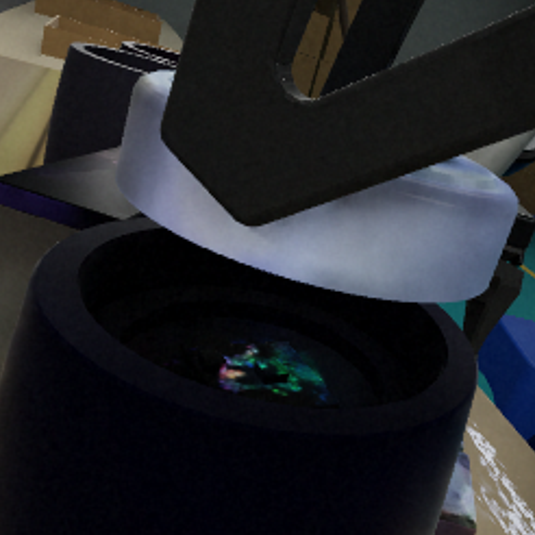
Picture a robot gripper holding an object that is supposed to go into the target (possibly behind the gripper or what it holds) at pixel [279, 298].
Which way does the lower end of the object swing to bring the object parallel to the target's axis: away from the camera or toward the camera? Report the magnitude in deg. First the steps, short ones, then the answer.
Lower end at [316, 216]
10 mm back along its center line: [334, 158]
If it were straight, that would be at [333, 158]
The difference has a component of 0.2 px away from the camera
At about 1.12 px/mm, that's 0.2 / 1.12 = 0.2 mm
Its upper end leans asin(0.2 / 10) = 1° that way, so its lower end points toward the camera
=> 1° away
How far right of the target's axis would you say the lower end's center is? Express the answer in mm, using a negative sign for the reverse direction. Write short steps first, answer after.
Lower end at [316, 216], target at [279, 298]
Gap along the axis ≈ 17.0 mm
Pushed straight in, it lands at [289, 308]
Its miss has a component of 12.0 px right
Scale that way ≈ 5.86 px/mm
Offset = 12.0 / 5.86 = 2.0 mm
=> 2.0
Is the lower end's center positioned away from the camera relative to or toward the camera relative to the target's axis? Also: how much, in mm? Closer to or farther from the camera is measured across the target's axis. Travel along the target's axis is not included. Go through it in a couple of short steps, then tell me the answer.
Lower end at [316, 216], target at [279, 298]
Gap along the axis ≈ 17.0 mm
Pushed straight in, it lands at [289, 308]
Its miss has a component of 7.1 px toward the camera
Scale that way ≈ 2.44 px/mm
Offset = 7.1 / 2.44 = 2.9 mm
=> 2.9 mm toward
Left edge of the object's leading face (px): [128, 160]
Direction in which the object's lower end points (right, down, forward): [-0.32, 0.91, 0.25]
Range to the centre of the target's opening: 10.6 cm
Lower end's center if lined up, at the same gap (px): [305, 208]
